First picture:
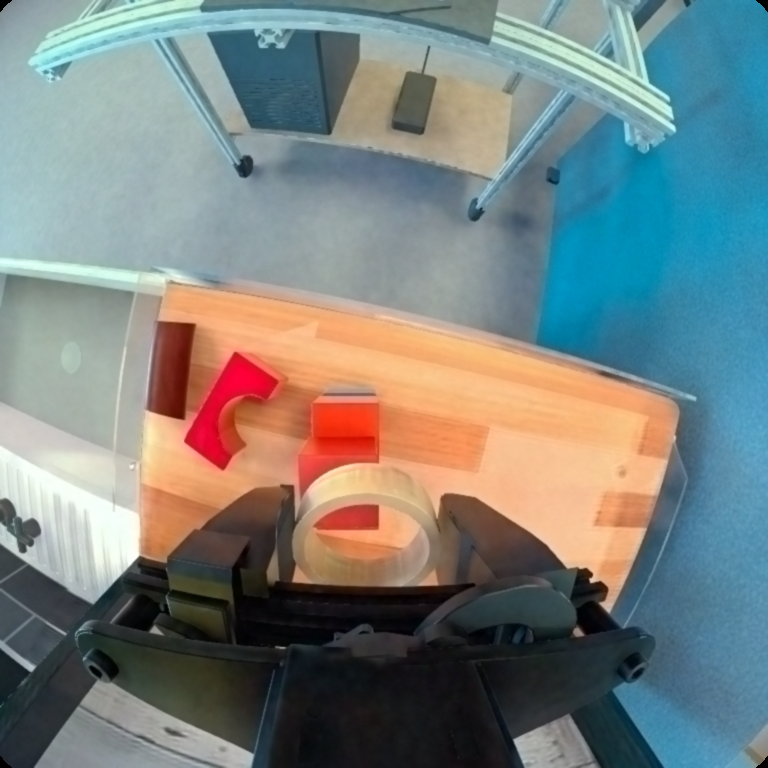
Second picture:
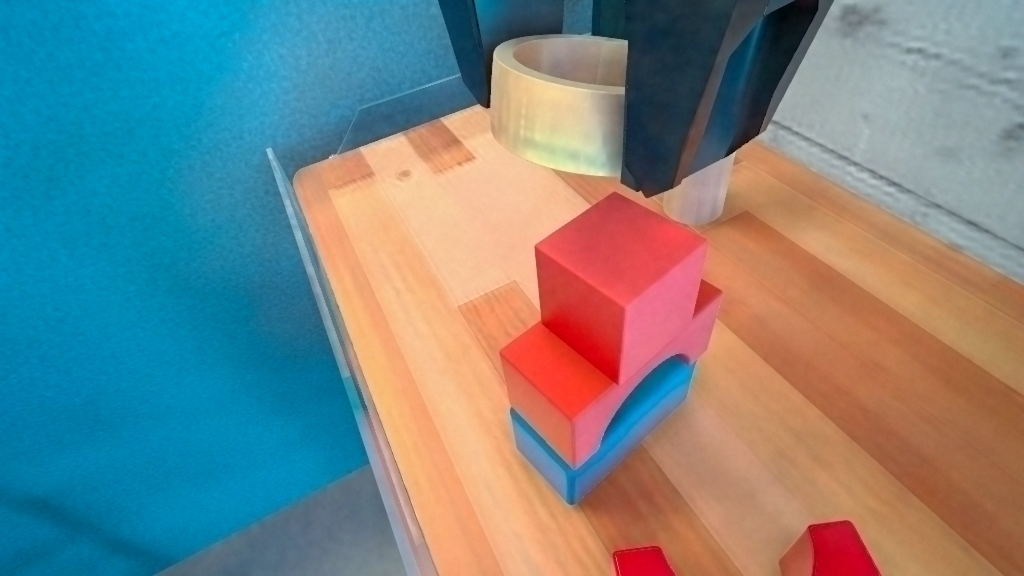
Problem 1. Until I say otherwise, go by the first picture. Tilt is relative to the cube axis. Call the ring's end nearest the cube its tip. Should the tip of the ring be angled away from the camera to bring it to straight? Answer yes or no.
yes

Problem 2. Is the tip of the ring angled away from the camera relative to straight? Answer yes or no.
no

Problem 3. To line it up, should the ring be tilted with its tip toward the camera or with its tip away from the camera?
Tilt it 13.7° with its tip away from the camera.

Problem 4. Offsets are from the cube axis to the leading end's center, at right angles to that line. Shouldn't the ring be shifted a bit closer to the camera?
No

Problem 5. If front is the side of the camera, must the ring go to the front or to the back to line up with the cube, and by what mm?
To the back, 1 mm.

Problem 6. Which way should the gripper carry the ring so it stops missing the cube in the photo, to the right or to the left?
It should carry it to the left.
